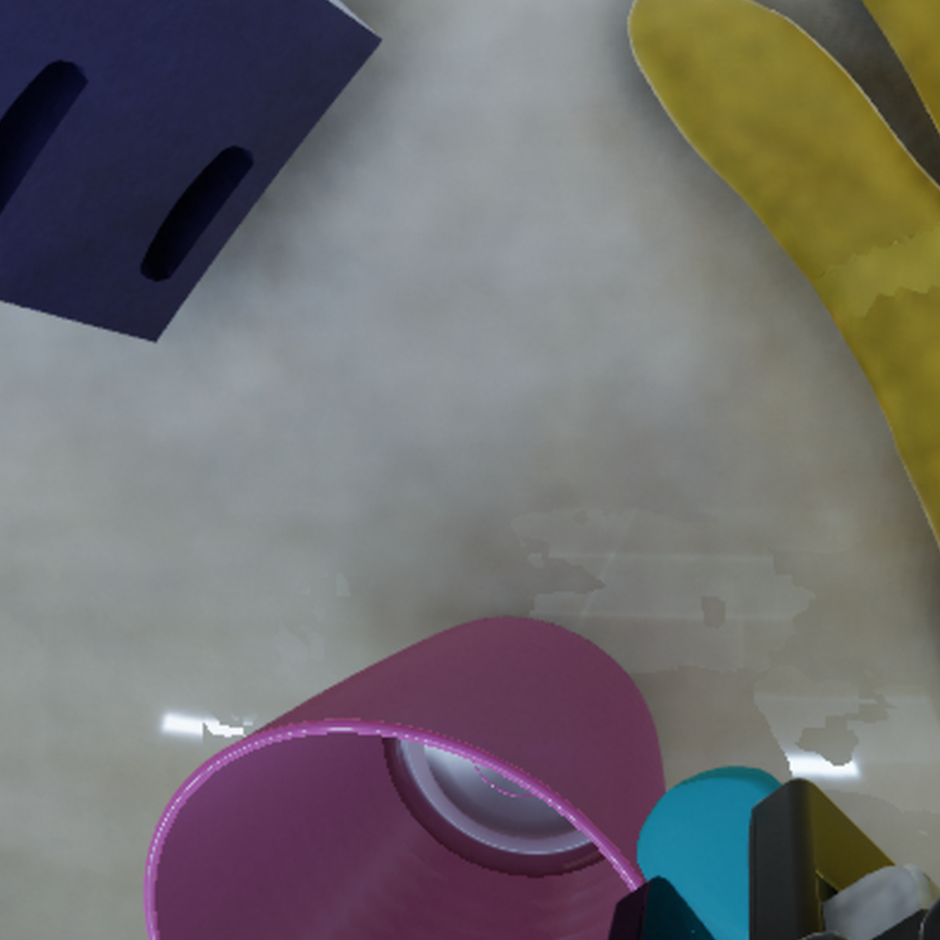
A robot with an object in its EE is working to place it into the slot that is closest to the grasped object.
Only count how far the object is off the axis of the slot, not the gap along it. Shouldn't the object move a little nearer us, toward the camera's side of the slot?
Yes
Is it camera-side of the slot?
No.
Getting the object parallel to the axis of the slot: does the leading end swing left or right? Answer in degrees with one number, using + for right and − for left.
-7
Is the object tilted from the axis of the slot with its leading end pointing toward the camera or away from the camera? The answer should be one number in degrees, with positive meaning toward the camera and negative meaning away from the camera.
6
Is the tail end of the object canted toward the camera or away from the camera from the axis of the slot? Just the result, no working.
away
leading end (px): x=673, y=786
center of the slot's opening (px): x=193, y=213
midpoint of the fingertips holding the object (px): x=756, y=890
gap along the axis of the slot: 0.1149 m
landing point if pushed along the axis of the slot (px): x=199, y=241
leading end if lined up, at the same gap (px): x=681, y=771
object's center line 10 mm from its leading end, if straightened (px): x=729, y=843
